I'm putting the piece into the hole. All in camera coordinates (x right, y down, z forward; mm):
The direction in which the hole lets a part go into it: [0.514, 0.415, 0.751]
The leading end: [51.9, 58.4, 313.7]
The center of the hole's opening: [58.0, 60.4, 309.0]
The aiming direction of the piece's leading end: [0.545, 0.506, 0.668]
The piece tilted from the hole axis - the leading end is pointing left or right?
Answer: right
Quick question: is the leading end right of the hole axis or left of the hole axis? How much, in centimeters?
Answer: 0.7 cm left
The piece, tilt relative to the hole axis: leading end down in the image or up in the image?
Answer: down
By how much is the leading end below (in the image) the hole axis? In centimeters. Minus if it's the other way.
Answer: -0.4
